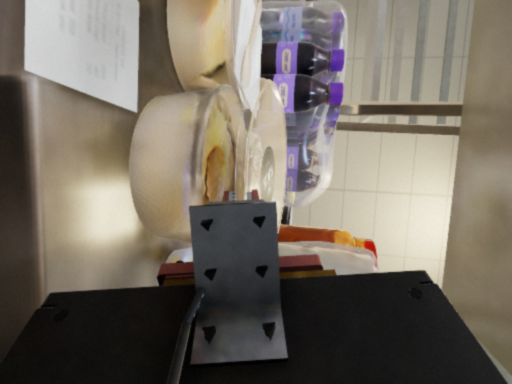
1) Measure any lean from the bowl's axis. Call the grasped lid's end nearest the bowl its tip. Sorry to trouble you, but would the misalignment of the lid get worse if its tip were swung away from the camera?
Yes
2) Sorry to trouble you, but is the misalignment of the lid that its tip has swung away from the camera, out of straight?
Yes
